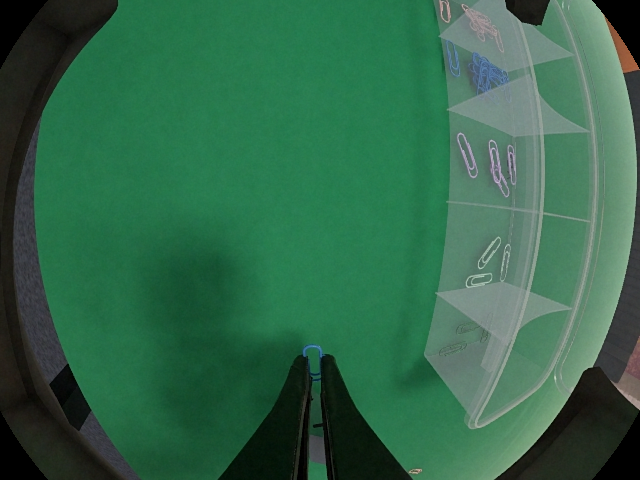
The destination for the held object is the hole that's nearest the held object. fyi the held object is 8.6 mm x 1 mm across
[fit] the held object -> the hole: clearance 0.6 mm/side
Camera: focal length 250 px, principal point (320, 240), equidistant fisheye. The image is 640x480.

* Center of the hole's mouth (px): (322, 424)
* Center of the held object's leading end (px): (315, 380)
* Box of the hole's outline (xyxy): [312, 421, 332, 427]
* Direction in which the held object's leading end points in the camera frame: [0.01, 0.87, 0.49]
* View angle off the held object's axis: 28°
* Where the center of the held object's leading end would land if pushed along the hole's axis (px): (316, 417)

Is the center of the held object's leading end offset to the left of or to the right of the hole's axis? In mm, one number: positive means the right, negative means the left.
-3.0

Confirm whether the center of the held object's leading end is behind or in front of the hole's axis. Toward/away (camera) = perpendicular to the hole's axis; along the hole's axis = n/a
Behind

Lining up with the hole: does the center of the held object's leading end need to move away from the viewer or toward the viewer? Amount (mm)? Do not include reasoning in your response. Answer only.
Toward, 4.8 mm

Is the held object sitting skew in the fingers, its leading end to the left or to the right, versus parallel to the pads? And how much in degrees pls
0°

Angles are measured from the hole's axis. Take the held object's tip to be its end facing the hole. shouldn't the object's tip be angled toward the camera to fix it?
yes

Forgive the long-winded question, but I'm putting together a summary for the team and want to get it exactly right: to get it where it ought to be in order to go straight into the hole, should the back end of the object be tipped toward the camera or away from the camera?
Away
